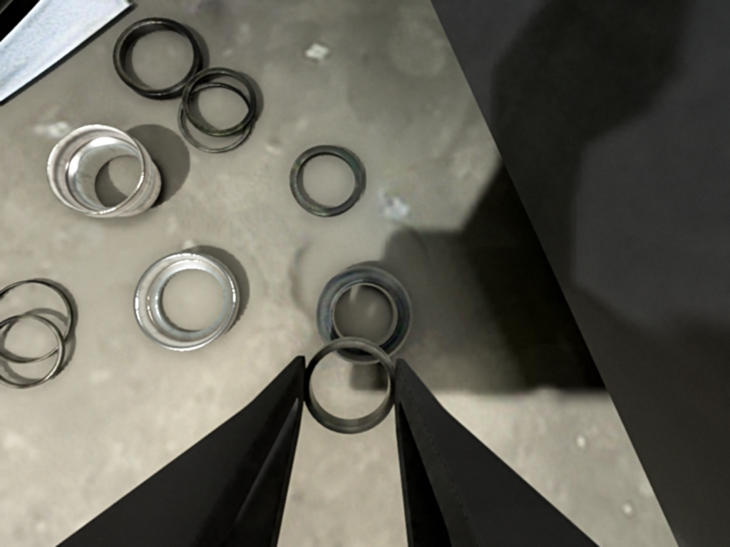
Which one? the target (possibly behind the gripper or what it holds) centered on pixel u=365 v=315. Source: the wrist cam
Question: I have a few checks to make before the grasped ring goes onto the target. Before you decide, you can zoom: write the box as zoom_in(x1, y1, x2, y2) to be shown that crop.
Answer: zoom_in(140, 180, 500, 540)
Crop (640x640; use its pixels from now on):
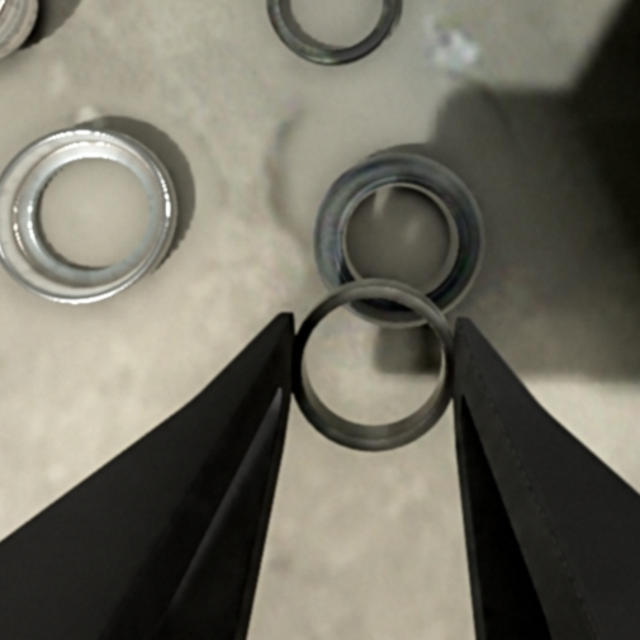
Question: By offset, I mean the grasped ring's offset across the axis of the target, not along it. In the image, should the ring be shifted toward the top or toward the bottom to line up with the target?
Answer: Toward the top
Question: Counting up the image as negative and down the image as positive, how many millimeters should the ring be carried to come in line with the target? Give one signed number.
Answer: -24.0 mm
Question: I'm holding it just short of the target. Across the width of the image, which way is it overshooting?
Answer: To the left.
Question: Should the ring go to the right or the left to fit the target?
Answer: It should go to the right.
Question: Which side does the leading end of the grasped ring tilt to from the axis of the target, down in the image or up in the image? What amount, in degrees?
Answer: 6.8° up
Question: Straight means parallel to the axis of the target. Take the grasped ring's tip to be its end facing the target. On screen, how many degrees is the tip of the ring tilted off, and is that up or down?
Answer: 6.8°, up
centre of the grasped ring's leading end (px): (374, 357)
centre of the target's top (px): (400, 241)
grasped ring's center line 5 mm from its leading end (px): (373, 367)
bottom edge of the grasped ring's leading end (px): (374, 436)
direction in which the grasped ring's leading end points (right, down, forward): [-0.02, -0.03, 1.00]
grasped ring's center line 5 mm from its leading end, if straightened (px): (374, 364)
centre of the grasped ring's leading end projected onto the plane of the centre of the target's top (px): (374, 337)
